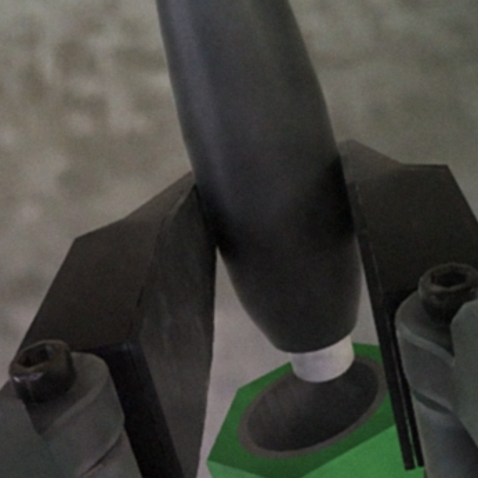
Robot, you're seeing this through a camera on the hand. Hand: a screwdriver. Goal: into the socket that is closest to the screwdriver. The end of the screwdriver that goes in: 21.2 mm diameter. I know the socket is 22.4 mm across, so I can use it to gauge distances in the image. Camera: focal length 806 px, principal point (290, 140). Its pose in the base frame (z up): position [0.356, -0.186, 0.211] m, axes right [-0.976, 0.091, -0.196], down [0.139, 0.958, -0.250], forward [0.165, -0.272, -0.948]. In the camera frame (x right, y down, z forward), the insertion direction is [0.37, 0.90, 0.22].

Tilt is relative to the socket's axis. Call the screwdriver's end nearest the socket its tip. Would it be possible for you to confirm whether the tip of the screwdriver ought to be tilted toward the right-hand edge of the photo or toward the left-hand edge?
It ought to be tilted toward the right-hand edge.

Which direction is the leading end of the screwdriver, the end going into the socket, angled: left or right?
left

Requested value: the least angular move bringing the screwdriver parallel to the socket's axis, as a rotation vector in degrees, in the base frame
[4, 5, 6]

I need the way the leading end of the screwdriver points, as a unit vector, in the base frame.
[-0.06, 0.81, -0.58]

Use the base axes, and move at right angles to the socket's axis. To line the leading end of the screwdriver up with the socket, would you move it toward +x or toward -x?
+x

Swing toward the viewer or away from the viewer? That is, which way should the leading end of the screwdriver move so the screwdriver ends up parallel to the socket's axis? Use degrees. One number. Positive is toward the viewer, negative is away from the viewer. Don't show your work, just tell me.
+6

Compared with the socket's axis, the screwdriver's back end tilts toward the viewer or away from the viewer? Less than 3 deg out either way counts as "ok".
Toward

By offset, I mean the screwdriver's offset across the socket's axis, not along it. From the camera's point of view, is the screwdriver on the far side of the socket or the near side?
The far side

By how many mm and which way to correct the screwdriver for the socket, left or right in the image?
4.3 mm left

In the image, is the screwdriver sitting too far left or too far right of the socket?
Right

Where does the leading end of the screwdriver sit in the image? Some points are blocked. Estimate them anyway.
(324, 363)

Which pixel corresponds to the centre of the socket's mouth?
(312, 402)

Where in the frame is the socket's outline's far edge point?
(299, 371)

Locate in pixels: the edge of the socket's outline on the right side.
(376, 373)

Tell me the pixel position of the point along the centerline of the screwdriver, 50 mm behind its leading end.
(242, 78)

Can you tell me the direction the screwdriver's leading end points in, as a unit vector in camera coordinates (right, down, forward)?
[0.25, 0.91, 0.32]

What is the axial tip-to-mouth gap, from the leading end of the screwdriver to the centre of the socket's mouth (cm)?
0.30 cm

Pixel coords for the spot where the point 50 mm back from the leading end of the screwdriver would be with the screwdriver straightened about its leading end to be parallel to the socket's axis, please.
(206, 84)

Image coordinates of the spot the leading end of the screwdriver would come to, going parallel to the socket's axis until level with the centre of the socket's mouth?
(330, 379)
